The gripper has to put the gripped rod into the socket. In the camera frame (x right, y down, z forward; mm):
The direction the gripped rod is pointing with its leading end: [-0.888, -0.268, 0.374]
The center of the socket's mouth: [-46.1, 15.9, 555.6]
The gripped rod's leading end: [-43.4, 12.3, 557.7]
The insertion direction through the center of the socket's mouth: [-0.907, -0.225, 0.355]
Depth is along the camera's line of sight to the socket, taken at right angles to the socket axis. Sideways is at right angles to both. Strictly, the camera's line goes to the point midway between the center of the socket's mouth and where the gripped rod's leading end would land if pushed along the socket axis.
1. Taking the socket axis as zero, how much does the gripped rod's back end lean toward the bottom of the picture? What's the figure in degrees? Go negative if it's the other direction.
3
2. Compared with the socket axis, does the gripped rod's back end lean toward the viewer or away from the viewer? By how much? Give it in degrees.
toward, 1°
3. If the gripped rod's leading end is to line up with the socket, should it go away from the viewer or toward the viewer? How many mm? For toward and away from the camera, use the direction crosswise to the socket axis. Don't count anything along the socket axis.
toward, 2 mm
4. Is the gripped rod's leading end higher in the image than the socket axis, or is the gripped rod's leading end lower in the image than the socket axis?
higher
